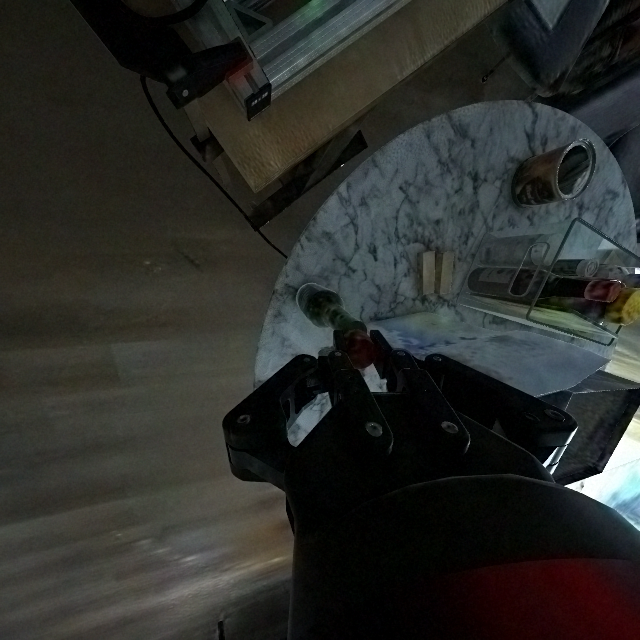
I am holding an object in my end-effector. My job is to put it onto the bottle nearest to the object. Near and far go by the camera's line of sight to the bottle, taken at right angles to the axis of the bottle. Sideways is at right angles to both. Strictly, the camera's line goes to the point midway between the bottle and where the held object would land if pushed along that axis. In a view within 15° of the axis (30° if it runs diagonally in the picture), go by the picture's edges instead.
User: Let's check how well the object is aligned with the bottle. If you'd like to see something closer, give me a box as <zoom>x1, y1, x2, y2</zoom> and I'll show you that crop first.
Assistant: <zoom>320, 290, 420, 390</zoom>
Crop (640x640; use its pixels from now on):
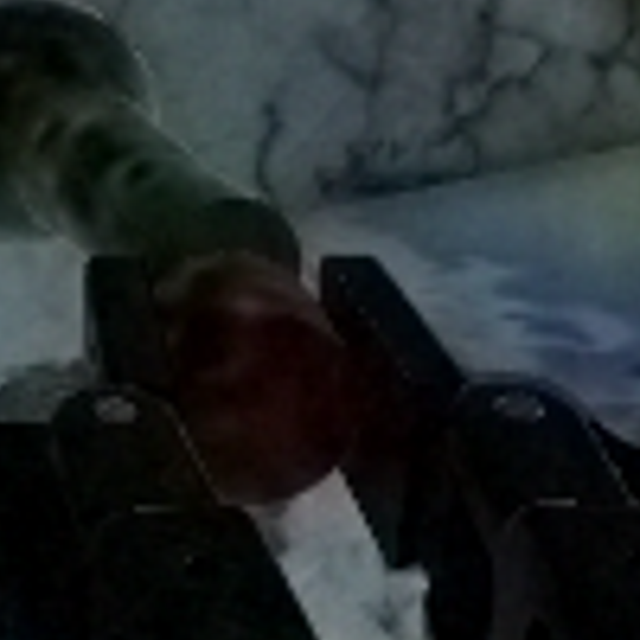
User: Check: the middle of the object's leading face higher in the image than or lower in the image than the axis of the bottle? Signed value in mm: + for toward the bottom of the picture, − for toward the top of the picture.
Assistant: 7.0
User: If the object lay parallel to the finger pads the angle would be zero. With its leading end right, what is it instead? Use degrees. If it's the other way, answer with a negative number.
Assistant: 0
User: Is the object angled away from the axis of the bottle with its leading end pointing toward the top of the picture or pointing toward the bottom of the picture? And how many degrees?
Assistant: Up, 12 degrees
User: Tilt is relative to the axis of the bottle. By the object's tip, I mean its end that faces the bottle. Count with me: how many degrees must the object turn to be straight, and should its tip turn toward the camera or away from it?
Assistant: 8 degrees, toward the camera.
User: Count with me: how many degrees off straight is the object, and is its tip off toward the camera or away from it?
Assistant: 8 degrees, away from the camera.
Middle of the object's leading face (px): (225, 343)
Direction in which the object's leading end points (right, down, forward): [-0.02, -0.34, 0.94]
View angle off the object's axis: 28 degrees
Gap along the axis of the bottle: 11.1 mm
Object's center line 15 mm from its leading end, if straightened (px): (280, 391)
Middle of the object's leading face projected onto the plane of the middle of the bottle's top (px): (191, 312)
